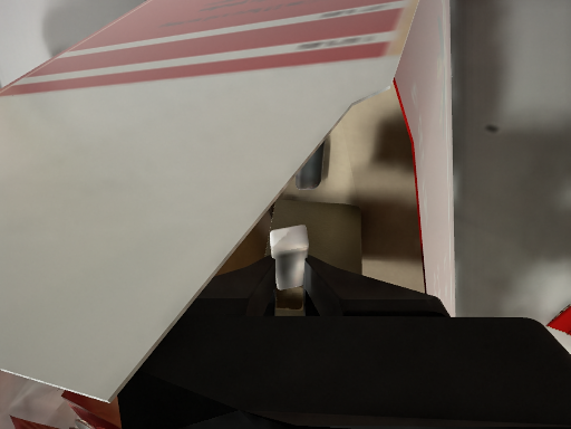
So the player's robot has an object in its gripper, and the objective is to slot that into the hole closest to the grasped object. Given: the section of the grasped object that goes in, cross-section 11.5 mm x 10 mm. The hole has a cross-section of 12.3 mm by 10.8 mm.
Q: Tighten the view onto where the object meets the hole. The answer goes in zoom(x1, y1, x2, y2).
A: zoom(200, 210, 340, 350)
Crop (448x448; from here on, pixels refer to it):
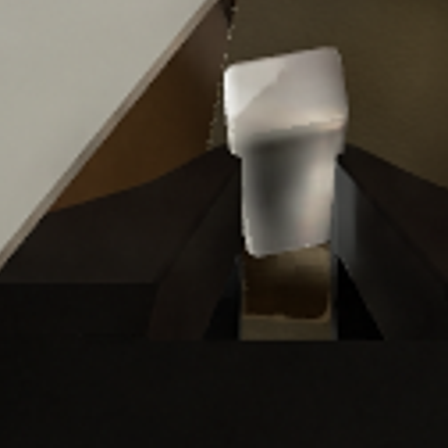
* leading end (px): [282, 221]
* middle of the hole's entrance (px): [282, 280]
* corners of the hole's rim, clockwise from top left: [240, 241], [333, 249], [326, 321], [229, 312]
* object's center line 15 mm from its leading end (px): [282, 151]
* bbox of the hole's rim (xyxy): [229, 241, 333, 321]
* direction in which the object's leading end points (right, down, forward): [0.01, 0.62, 0.78]
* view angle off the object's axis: 30 degrees
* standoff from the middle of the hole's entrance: 16.9 mm
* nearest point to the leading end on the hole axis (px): [280, 198]
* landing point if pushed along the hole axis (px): [284, 302]
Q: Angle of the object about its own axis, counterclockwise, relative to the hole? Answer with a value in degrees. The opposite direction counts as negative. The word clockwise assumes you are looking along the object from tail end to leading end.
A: 12
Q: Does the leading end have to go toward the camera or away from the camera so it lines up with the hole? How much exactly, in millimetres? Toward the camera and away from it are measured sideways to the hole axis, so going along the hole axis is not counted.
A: 3.3 mm away
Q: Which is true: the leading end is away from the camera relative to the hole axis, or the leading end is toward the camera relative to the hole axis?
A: toward
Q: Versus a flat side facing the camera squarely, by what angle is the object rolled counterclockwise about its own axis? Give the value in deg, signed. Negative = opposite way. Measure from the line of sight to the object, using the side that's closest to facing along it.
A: 6
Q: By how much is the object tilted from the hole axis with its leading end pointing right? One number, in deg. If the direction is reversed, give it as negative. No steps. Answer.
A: 0
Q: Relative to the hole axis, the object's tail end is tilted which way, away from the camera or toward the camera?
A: toward
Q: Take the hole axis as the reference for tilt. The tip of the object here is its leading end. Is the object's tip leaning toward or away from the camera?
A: It's leaning away from the camera.
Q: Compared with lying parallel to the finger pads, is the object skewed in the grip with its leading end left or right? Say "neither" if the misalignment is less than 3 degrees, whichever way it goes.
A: neither
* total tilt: 7 degrees
